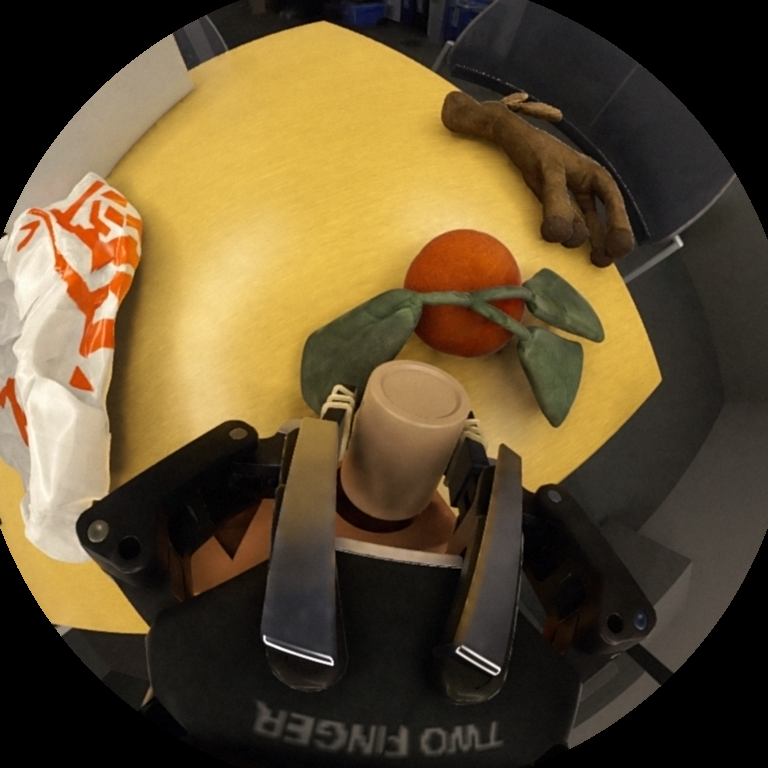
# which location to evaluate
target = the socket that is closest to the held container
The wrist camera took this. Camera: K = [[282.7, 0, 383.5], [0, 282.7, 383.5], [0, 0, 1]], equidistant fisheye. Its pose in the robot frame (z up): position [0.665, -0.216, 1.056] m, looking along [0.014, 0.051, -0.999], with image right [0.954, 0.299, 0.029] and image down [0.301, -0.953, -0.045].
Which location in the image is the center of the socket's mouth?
(376, 492)
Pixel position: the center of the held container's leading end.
(388, 477)
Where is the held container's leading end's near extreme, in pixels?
(375, 517)
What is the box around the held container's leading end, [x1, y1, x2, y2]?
[340, 441, 434, 520]
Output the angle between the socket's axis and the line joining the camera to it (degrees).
42 degrees
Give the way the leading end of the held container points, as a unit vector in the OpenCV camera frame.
[-0.20, 0.79, 0.59]
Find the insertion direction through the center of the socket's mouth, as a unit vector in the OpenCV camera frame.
[-0.22, 0.87, 0.45]
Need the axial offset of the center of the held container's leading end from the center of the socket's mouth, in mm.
8 mm
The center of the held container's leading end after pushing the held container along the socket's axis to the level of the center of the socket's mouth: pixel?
(385, 487)
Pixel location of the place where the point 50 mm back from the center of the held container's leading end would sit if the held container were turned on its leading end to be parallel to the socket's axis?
(419, 385)
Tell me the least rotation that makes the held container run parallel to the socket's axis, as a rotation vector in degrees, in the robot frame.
[-9, 0, 0]
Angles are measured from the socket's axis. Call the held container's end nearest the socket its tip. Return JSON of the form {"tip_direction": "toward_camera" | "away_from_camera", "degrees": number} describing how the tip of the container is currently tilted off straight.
{"tip_direction": "away_from_camera", "degrees": 9}
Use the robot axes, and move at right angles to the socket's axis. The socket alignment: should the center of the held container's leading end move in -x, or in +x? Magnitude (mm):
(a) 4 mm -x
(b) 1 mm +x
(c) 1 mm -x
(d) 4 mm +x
a
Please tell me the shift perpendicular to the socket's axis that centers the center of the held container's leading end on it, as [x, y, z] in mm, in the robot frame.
[-3.8, -2.4, 3.9]
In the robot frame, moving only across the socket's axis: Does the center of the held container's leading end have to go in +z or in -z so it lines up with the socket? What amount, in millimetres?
+z, 4 mm
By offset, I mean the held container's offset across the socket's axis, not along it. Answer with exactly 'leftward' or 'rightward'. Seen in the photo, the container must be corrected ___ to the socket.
leftward
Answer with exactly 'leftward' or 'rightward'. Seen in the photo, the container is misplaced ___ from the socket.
rightward
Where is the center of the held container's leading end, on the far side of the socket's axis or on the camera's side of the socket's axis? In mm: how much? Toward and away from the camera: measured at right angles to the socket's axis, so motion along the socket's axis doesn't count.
far side, 5 mm
